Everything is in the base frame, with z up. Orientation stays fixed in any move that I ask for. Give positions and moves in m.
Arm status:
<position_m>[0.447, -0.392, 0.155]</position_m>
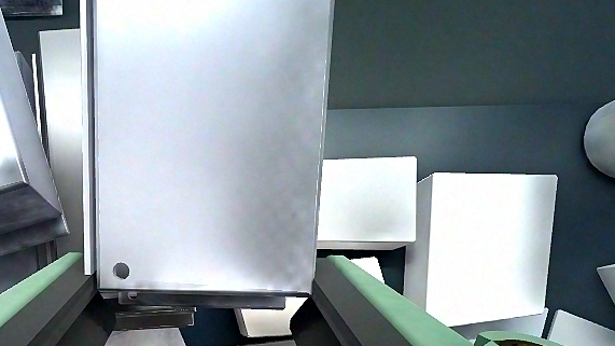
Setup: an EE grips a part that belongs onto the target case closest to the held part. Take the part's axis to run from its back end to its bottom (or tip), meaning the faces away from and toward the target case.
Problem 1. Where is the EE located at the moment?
[0.447, -0.392, 0.155]
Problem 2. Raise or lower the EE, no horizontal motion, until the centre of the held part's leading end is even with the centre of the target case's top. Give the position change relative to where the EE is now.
[0.000, 0.000, -0.025]
